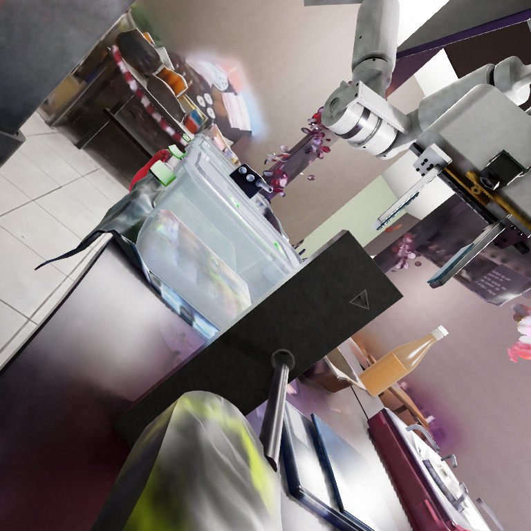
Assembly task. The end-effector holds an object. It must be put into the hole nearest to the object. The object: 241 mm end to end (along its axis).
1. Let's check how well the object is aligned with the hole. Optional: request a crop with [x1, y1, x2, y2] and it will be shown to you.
[240, 320, 340, 420]
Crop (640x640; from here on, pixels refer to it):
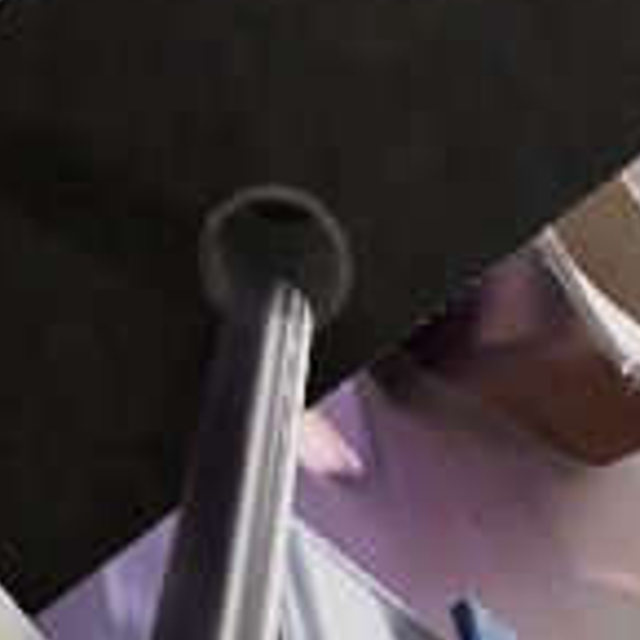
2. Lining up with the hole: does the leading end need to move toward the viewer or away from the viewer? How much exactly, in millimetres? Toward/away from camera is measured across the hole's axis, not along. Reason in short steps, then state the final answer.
Leading end at [267, 319], hole at [275, 263]
Gap along the axis ≈ 1.1 mm
Pushed straight in, it lands at [268, 313]
Its miss has a component of 51.0 px away from the viewer
Scale that way ≈ 10.46 px/mm
Offset = 51.0 / 10.46 = 4.9 mm
=> Toward, 4.9 mm
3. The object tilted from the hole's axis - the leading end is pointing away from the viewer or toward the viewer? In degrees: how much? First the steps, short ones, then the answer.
If it were straight, the object would be seen about 24° from end-on
It's seen about 21° from end-on
Its tail end leans 24 - 21 = 3° toward the viewer, so its leading end points away from the viewer
=> Away, 3°
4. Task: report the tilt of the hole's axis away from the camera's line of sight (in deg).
23°
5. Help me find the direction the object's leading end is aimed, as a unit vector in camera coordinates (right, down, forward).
[0.09, -0.06, 0.99]
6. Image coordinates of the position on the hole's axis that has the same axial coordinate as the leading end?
[274, 268]
